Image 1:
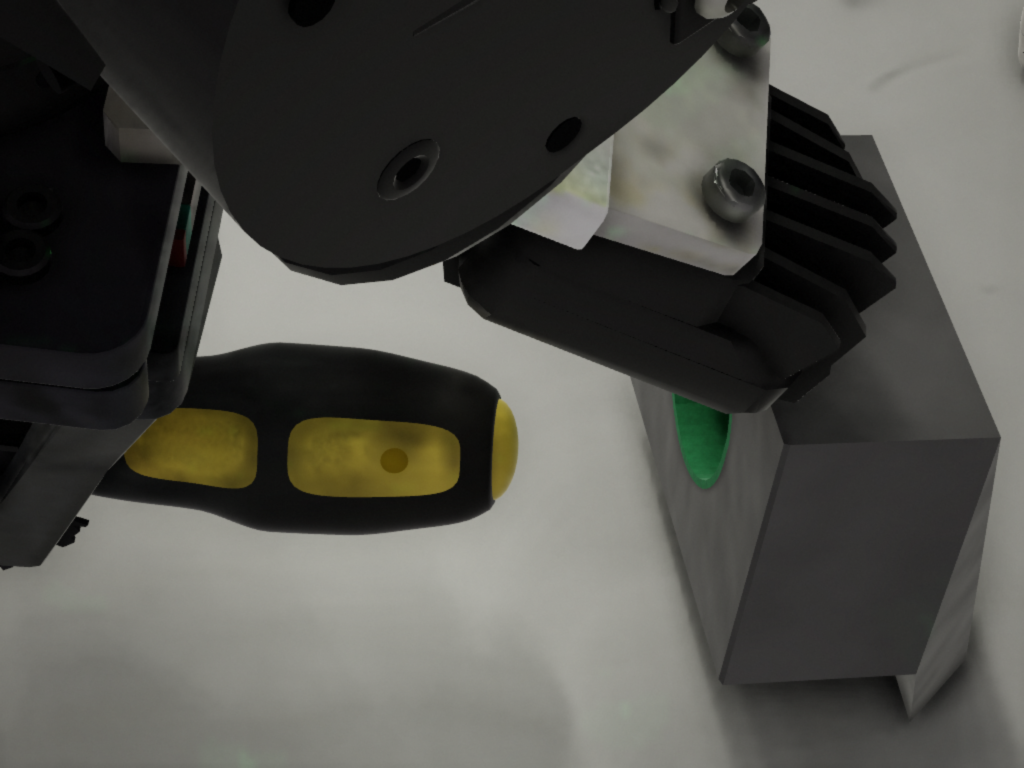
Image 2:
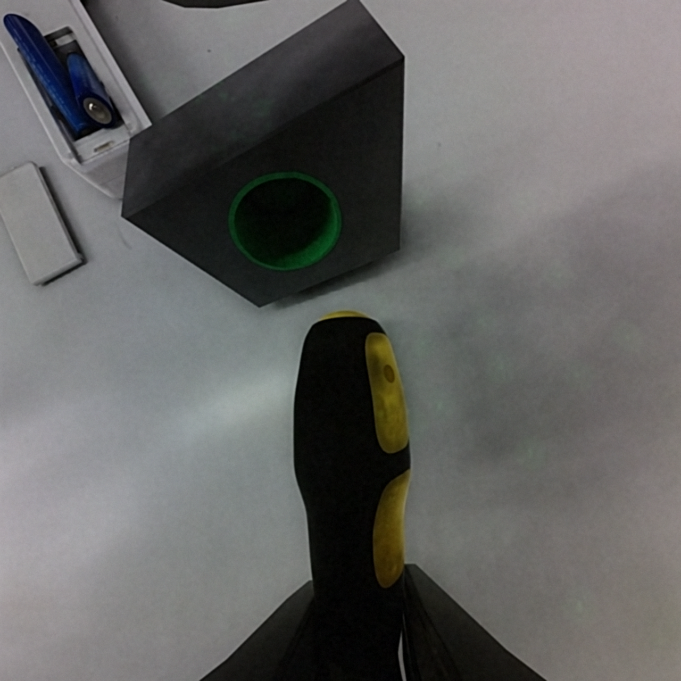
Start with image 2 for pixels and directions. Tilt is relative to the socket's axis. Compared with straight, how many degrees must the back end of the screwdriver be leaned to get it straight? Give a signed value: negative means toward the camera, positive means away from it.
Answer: -11°

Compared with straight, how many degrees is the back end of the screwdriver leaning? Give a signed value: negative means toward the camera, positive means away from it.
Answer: +11°

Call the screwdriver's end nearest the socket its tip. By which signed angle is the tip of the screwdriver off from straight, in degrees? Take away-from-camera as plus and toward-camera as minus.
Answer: -11°

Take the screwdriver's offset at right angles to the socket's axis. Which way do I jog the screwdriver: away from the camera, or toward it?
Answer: toward

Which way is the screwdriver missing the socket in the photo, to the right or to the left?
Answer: It's missing it to the right.

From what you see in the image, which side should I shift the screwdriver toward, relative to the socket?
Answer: The left

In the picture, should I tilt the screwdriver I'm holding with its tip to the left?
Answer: Yes

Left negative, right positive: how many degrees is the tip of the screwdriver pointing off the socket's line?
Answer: 13°

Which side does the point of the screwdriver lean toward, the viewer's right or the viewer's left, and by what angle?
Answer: The viewer's right, 13°
